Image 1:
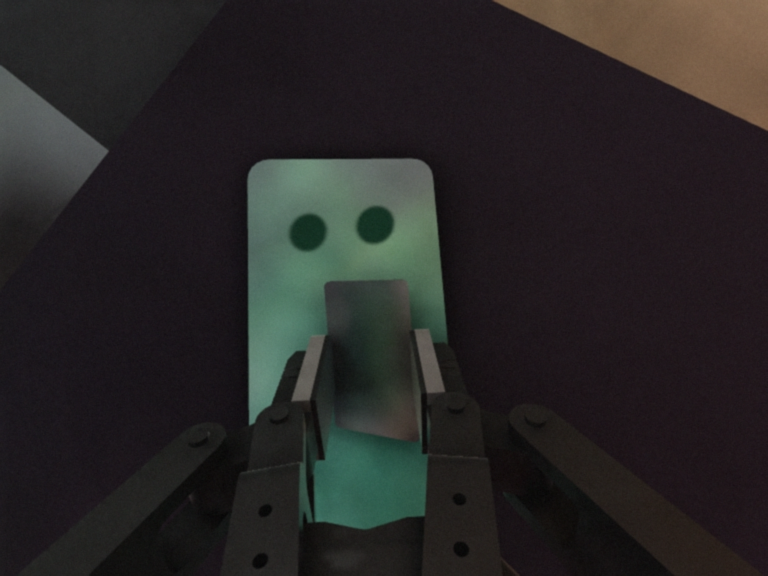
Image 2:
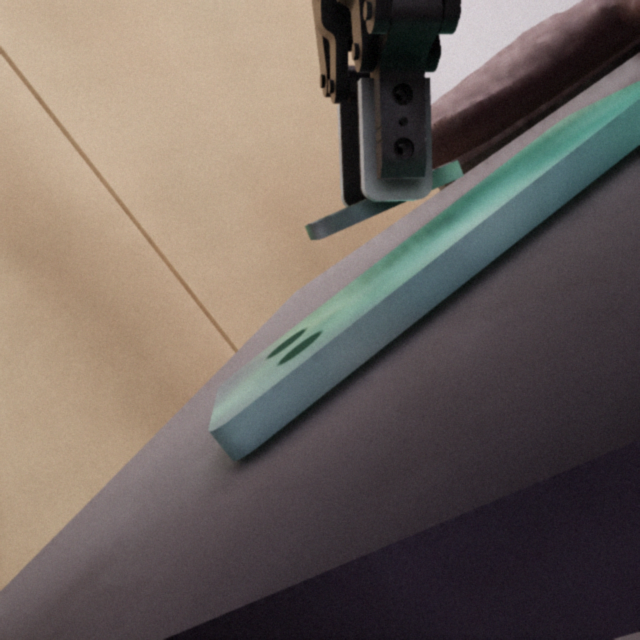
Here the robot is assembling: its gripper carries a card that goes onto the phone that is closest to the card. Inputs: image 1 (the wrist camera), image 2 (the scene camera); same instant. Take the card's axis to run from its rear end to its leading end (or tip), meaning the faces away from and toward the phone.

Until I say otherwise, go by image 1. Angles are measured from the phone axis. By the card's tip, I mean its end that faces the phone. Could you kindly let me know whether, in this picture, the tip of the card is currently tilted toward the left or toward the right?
The tip is tilted toward the right.
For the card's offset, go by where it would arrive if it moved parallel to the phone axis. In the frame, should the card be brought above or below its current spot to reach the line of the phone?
Above
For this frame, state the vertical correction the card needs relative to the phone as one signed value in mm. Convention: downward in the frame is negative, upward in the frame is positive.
+1.4 mm
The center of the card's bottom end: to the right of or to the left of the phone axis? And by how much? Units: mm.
9.6 mm right
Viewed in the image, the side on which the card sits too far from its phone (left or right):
Right
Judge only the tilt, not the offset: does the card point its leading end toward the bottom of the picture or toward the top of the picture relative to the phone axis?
Up
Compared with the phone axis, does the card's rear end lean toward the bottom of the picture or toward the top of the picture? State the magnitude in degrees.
13.5° down
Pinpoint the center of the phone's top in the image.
[349, 356]
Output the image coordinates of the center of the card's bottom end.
[372, 359]
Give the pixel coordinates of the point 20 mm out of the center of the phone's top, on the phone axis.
[345, 355]
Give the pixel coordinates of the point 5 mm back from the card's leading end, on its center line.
[372, 362]
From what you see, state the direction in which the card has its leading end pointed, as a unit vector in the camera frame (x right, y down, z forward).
[0.01, -0.05, 1.00]
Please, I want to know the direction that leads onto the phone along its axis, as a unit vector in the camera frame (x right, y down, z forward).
[-0.02, 0.18, 0.98]
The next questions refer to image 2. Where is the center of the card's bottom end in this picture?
[391, 205]
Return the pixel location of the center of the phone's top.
[421, 244]
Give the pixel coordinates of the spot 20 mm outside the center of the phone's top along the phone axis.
[385, 195]
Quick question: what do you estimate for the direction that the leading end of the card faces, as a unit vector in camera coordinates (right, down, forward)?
[0.40, 0.91, 0.15]
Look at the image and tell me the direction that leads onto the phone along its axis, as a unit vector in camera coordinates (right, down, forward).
[0.60, 0.79, 0.13]
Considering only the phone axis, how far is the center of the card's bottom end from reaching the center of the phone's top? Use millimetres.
15.7 mm
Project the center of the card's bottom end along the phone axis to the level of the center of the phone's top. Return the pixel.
[418, 242]
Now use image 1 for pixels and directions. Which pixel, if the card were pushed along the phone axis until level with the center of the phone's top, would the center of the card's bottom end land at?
[373, 359]
